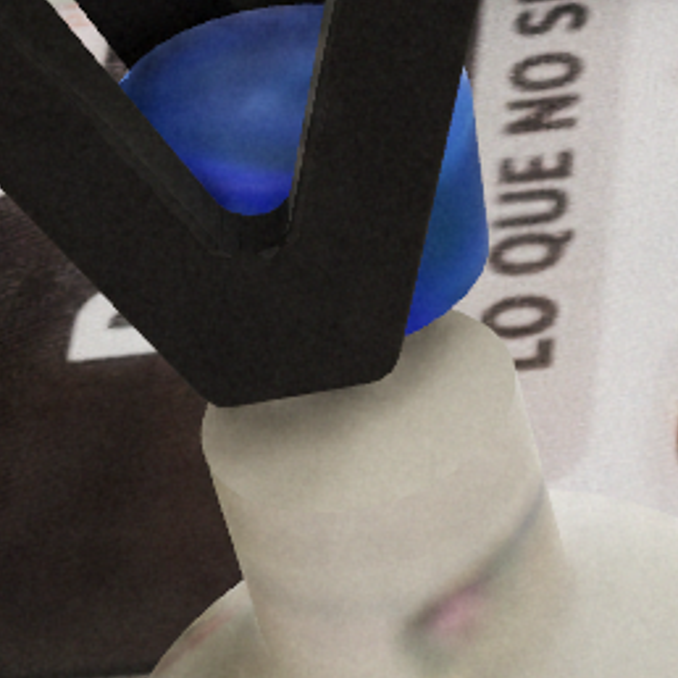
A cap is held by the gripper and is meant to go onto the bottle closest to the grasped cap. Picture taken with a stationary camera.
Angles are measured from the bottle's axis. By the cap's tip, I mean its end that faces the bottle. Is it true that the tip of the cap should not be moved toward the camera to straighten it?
Yes
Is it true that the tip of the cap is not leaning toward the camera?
No
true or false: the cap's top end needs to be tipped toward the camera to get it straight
true
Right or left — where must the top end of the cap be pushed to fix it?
It must be pushed to the left.
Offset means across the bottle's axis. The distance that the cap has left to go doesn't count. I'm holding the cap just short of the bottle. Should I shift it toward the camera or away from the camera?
I should shift it toward the camera.
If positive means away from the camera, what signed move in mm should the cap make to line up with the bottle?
-12.9 mm
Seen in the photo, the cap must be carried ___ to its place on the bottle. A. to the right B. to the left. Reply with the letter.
A
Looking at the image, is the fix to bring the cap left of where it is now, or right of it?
The fix is to bring it right.
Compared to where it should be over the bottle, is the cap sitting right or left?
left
